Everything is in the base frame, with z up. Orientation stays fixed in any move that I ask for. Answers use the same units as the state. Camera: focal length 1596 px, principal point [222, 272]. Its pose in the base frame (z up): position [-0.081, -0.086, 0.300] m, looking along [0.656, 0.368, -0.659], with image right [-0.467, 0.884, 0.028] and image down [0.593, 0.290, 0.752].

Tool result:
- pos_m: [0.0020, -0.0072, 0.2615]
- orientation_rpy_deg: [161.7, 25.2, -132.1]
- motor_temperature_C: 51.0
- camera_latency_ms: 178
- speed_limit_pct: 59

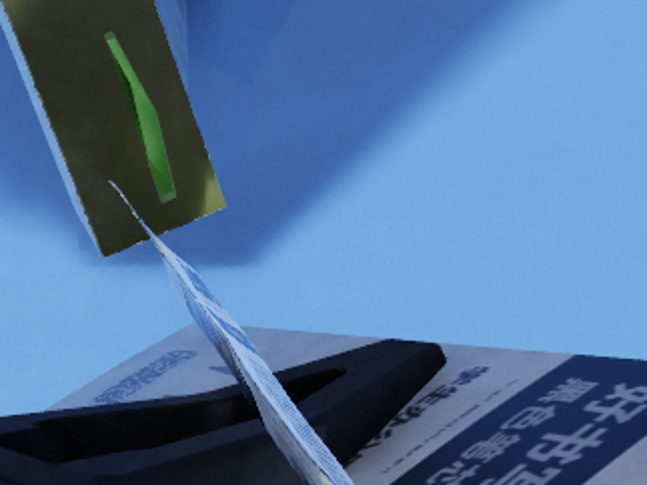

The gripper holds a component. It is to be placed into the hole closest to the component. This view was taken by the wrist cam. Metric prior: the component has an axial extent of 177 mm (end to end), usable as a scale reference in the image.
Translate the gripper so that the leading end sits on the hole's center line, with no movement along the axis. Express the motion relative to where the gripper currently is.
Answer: [-0.0153, -0.0075, -0.0090]
